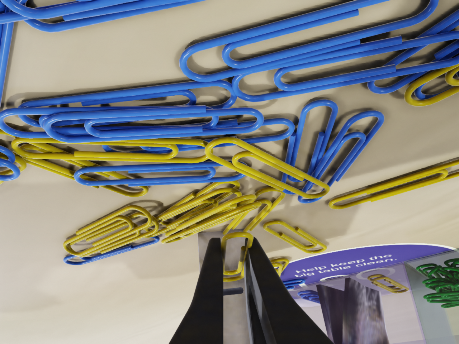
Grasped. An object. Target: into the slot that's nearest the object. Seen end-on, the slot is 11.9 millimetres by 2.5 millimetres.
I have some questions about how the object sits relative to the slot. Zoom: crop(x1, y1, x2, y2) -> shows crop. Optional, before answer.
crop(180, 240, 280, 340)
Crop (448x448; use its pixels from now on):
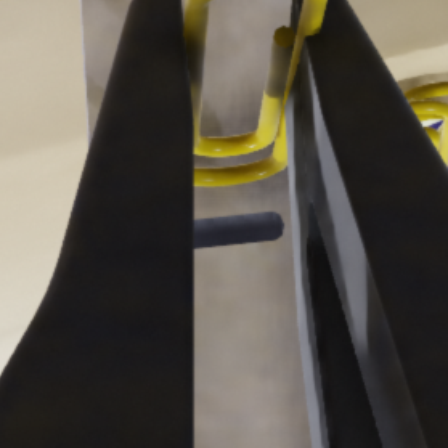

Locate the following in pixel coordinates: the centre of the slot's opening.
(214, 231)

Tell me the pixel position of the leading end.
(222, 178)

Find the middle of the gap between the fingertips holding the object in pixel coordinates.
(233, 40)

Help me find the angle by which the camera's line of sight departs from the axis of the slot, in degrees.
13

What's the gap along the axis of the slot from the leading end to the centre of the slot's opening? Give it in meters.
Unclear when looking along the axis: roughly 0.000 to 0.006 m. A side view would settle it.

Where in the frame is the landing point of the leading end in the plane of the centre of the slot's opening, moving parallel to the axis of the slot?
(223, 182)

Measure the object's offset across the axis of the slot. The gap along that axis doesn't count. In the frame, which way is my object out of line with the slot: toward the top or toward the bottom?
top

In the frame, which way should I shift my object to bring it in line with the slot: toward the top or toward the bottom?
bottom

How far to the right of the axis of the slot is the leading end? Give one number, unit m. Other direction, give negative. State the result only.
0.001

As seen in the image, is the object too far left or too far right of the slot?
Too far right

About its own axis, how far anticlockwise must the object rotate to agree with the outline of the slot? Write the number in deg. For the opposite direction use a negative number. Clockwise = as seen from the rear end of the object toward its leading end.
0

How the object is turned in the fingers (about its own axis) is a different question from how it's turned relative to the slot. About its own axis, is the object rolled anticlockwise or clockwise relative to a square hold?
Anticlockwise

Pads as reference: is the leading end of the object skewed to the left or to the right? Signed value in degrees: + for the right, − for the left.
1

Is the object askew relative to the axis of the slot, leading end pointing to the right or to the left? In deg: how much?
5° left

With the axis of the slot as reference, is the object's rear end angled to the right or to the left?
Right

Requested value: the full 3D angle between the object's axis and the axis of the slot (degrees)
5
